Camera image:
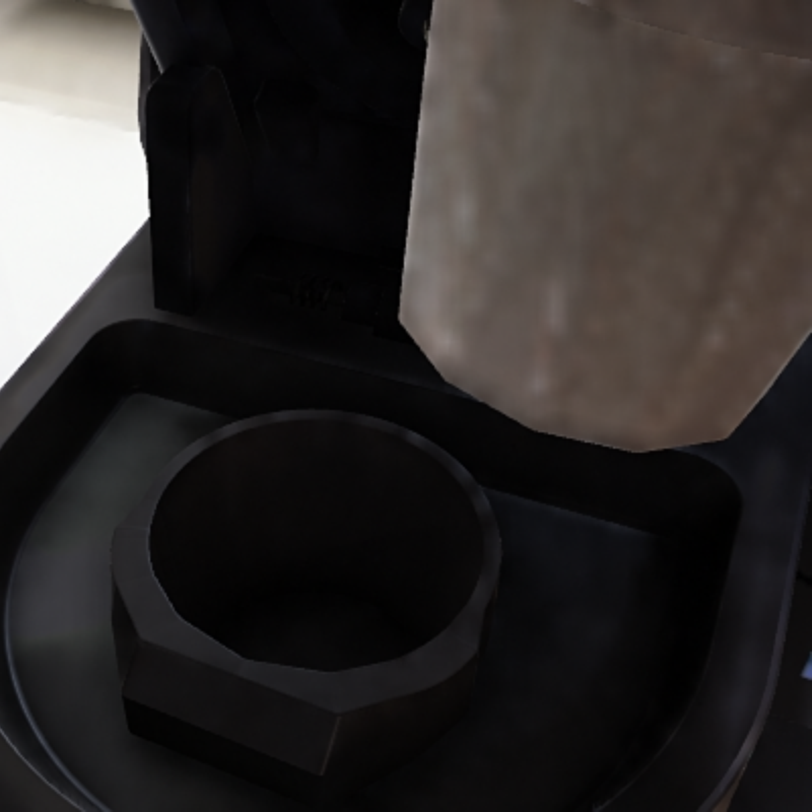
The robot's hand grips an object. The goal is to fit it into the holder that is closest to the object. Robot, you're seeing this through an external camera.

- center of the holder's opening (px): (313, 534)
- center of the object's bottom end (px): (572, 336)
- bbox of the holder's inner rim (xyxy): [152, 421, 482, 670]
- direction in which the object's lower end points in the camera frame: [-0.09, 0.78, 0.62]
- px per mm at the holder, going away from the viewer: 5.5
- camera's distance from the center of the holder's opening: 16.7 cm
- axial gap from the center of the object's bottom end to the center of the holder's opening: 46 mm
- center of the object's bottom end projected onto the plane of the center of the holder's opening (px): (525, 613)
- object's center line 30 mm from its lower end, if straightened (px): (617, 64)
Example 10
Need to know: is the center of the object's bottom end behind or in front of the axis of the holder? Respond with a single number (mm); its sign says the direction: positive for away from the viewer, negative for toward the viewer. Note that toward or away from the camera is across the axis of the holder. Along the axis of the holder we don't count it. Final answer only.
-10
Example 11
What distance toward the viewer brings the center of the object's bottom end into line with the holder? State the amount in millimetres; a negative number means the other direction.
-10
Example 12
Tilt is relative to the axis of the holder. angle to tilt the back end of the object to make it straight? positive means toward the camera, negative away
+6°
